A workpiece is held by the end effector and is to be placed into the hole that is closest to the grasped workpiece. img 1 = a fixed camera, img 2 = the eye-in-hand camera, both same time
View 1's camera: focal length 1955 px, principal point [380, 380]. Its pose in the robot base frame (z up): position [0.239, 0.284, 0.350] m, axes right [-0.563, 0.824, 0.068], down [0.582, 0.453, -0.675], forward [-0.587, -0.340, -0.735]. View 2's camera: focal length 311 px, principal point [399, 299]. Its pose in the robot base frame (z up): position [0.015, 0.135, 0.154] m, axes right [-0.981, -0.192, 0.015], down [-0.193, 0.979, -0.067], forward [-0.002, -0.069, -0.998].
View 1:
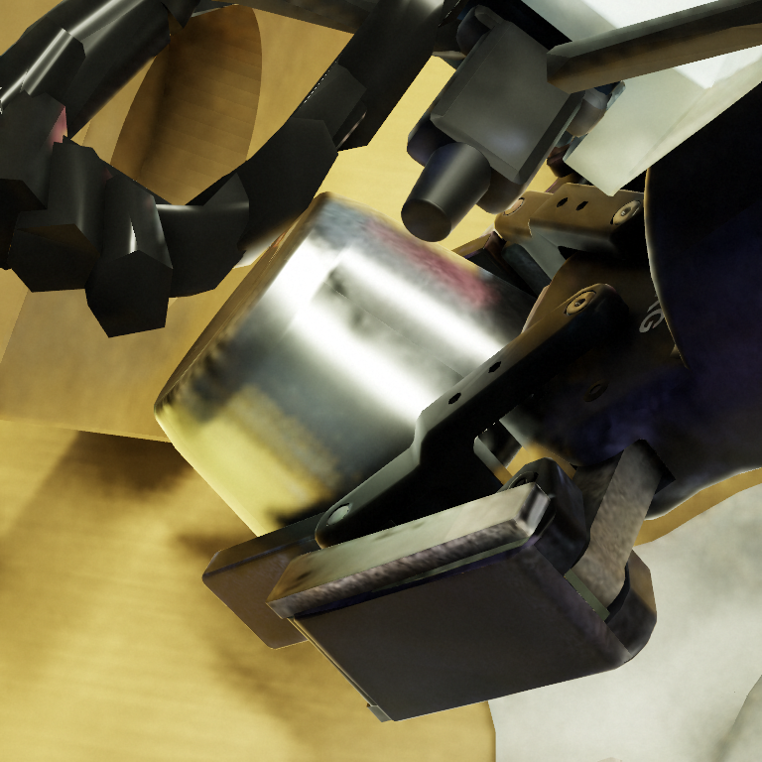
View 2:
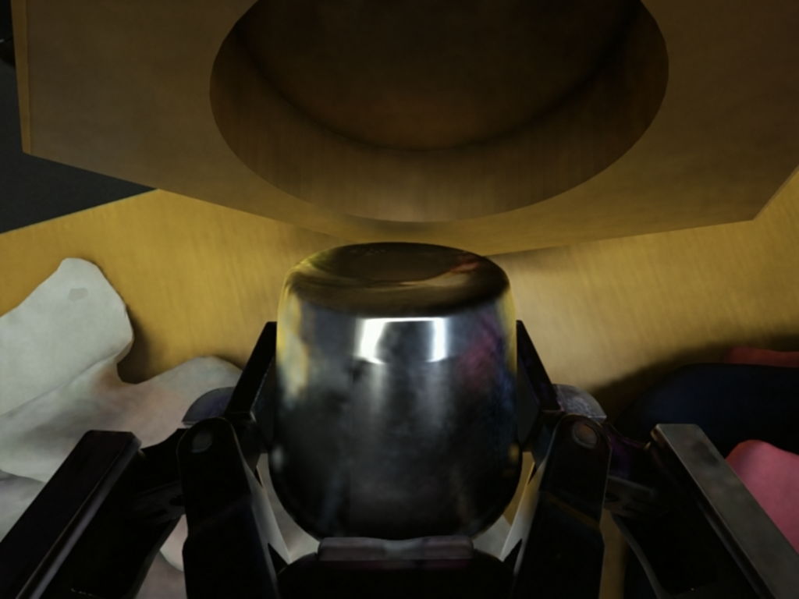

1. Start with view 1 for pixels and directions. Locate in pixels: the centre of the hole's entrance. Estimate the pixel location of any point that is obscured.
[182, 164]
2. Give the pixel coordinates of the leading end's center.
[236, 298]
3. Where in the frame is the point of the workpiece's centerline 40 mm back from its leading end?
[392, 421]
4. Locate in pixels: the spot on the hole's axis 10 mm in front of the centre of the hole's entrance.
[229, 181]
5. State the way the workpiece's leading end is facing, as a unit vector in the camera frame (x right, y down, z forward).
[-0.78, -0.61, -0.14]
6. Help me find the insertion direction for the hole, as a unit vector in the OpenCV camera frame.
[-0.91, -0.34, 0.23]
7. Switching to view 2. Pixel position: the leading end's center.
[397, 264]
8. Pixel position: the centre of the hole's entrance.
[425, 163]
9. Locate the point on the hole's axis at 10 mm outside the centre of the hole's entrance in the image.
[424, 216]
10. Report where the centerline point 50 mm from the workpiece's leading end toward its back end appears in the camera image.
[395, 410]
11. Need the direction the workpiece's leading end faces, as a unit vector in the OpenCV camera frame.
[0.01, -0.92, -0.40]
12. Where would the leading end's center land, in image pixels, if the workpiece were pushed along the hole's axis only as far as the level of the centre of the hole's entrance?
[398, 211]
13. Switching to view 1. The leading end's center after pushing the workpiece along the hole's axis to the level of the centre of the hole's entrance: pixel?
[172, 275]
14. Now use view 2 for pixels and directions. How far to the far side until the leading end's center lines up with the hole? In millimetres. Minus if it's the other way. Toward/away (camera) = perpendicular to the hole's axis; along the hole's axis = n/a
-26
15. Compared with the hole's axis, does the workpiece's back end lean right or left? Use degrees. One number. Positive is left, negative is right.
1
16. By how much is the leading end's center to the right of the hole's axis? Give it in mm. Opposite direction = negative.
-6
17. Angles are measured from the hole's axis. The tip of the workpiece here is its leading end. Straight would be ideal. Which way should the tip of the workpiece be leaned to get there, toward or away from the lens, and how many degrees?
Away from the lens, 28°
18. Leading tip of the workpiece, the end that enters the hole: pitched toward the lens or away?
Toward the lens
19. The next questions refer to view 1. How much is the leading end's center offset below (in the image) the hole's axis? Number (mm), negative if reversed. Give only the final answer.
21
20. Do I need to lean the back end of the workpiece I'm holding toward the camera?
Yes.
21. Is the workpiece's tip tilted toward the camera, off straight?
Yes.
